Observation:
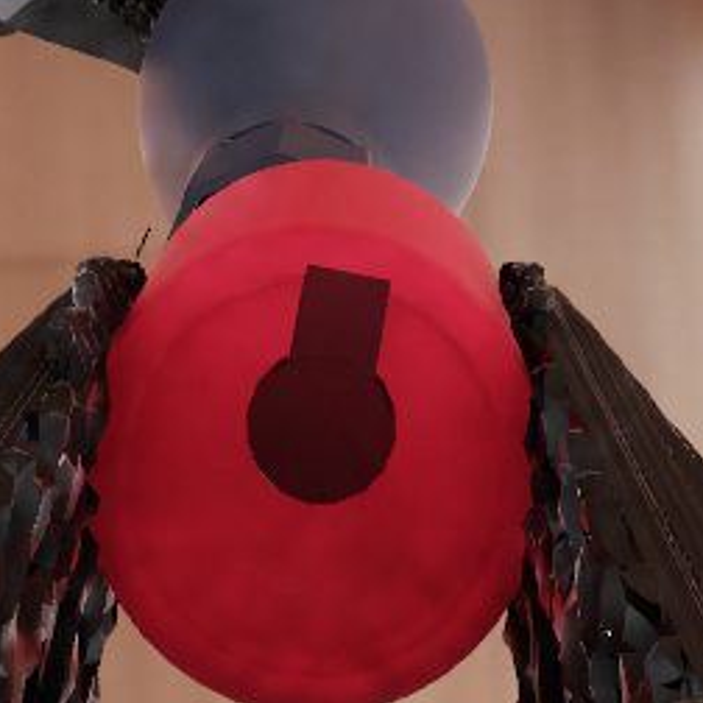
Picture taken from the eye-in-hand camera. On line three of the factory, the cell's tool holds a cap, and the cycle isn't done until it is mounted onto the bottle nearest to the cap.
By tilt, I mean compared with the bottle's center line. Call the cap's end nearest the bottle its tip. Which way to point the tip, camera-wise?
Toward the camera.
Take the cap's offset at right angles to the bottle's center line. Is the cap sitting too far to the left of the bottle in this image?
No
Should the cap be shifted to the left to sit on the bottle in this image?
Yes
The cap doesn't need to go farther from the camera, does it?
Yes, it does.
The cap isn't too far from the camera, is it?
No, it isn't.
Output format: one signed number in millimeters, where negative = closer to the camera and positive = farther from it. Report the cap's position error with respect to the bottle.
-4.8
